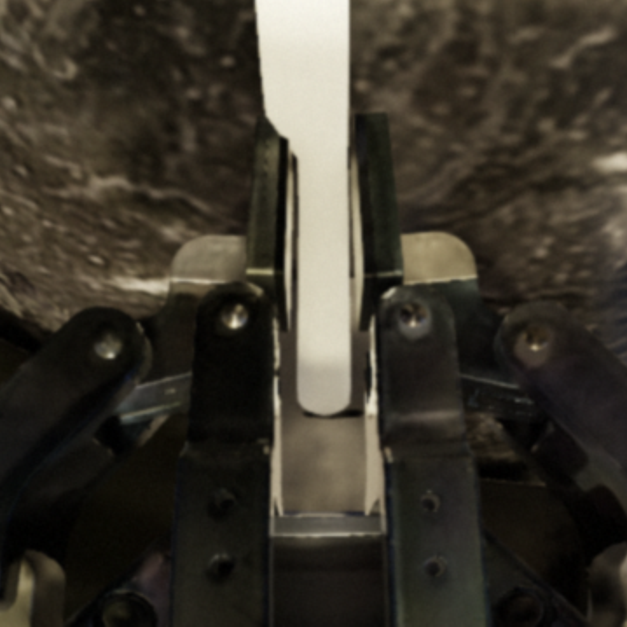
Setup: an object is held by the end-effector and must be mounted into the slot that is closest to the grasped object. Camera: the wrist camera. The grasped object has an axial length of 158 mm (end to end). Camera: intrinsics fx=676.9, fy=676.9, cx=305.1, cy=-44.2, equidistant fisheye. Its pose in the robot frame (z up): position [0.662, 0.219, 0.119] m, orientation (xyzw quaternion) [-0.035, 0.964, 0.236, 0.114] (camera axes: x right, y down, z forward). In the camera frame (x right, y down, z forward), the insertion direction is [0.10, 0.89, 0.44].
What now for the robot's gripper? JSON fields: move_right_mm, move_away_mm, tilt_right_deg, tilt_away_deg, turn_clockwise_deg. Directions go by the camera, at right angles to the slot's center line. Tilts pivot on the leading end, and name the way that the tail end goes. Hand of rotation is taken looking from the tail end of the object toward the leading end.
{"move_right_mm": 2.1, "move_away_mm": -0.5, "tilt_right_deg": -5, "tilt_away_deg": -10, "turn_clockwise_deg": 0}

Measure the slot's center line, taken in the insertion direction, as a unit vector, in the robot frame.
[-0.12, 0.99, 0.00]

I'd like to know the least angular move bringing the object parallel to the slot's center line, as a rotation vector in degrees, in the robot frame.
[-11, -1, 1]

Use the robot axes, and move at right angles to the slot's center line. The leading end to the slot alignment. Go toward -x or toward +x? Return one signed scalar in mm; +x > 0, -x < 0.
-2

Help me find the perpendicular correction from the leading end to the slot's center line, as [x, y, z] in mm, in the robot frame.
[-2.1, -0.3, -0.3]
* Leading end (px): (324,412)
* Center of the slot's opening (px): (333,414)
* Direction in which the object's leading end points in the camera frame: [0.04, 0.96, 0.26]
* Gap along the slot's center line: 1 mm
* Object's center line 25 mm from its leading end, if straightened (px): (315,367)
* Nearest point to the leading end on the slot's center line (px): (333,413)
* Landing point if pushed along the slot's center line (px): (324,414)
